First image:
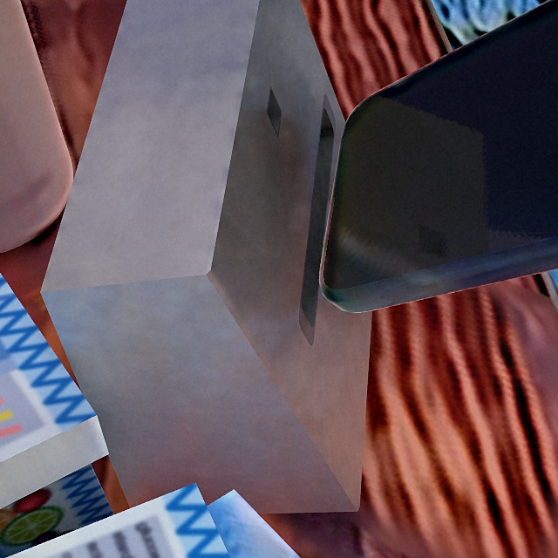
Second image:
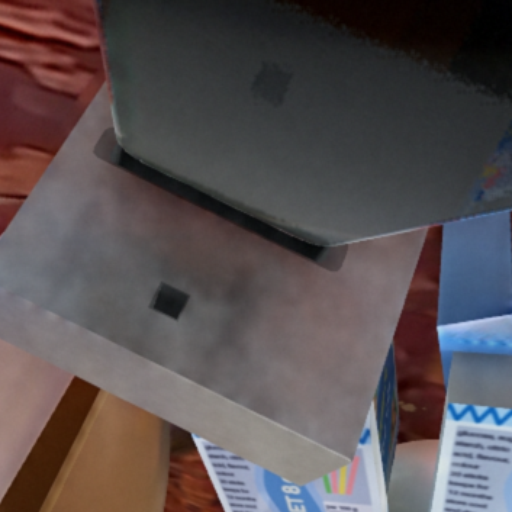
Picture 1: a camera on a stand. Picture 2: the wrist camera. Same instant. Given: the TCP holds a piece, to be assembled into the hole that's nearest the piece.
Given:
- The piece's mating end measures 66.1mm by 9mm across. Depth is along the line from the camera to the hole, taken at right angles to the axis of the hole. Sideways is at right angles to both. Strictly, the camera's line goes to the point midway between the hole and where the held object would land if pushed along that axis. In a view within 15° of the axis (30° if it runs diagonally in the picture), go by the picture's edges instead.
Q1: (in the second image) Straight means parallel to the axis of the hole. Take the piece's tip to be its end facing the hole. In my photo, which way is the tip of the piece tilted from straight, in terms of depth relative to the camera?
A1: Away from the camera
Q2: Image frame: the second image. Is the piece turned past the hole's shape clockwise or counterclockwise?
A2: counterclockwise
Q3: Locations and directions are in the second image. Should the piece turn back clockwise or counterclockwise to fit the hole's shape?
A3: clockwise
